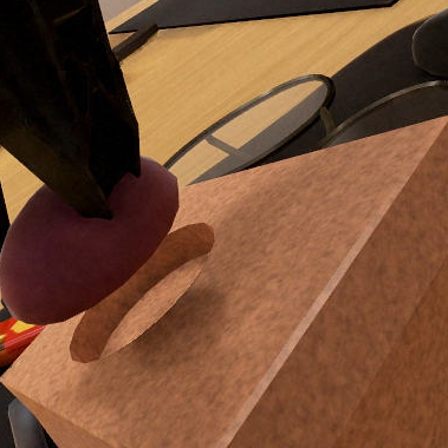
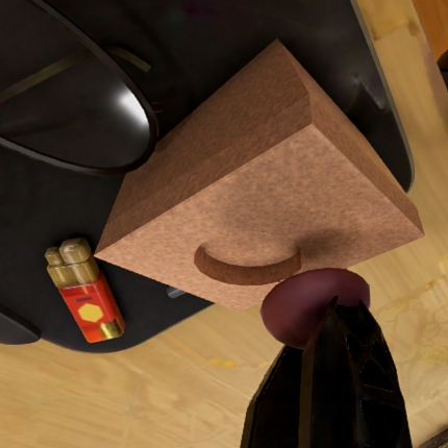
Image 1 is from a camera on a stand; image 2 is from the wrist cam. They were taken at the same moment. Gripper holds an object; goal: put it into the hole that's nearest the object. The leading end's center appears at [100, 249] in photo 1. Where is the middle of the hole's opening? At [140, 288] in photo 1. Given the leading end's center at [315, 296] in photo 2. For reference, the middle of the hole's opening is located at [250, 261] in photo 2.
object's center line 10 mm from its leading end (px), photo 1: [67, 212]
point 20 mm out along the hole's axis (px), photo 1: [83, 227]
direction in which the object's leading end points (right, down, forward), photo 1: [0.60, 0.74, 0.30]
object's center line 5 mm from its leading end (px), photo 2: [317, 309]
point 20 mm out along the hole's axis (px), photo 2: [246, 310]
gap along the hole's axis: 20.0 mm
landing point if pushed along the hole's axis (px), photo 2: [312, 247]
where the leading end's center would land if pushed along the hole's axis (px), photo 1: [167, 322]
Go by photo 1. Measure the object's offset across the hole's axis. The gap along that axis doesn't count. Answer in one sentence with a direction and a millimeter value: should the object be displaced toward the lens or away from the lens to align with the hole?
It should be displaced 26.7 mm away from the lens.
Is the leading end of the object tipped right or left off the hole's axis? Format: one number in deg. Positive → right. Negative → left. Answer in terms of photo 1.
-2
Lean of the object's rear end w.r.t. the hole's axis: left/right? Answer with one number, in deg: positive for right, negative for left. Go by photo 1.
+2
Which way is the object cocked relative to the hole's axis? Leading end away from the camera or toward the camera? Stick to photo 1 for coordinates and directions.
away
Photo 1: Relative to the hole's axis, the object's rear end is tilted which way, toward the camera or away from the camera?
toward
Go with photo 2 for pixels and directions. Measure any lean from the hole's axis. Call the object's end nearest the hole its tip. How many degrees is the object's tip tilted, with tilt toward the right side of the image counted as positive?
-7°
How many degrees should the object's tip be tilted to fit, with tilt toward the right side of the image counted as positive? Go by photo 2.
7°
